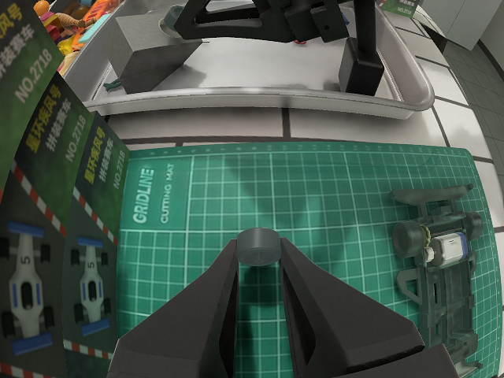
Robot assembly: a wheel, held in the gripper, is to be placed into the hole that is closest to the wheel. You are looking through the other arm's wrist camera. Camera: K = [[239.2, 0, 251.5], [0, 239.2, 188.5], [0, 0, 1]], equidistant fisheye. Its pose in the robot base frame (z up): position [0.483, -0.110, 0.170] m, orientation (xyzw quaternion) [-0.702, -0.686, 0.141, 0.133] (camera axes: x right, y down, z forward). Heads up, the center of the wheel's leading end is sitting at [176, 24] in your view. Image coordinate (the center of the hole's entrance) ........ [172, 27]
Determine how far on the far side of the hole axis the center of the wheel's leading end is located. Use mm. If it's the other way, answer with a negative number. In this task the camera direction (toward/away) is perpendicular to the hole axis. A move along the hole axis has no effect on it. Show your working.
Leading end at [176, 24], hole at [172, 27]
Gap along the axis ≈ 9.4 mm
Pushed straight in, it lands at [170, 32]
Its miss has a component of 5.0 px toward the camera
Scale that way ≈ 0.75 px/mm
Offset = 5.0 / 0.75 = 6.7 mm
Answer: -6.7
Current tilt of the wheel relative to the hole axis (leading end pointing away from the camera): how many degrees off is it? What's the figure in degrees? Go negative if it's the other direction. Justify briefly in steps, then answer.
If it were straight, the wheel would be seen about 56° from end-on
It's seen about 57° from end-on
Its back end leans 57 - 56 = 1° away from the camera, so its leading end points toward the camera
Answer: -1
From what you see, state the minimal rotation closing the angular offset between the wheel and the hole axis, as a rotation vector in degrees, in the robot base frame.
[-4, 1, -1]
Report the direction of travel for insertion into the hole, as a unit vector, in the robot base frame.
[-0.07, -0.70, -0.71]
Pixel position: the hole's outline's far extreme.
[176, 21]
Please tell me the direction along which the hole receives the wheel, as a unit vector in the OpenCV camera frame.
[-0.69, 0.22, 0.69]
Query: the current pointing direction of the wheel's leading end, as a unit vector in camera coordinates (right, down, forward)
[-0.64, 0.26, 0.72]
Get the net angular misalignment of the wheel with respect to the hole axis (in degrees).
4
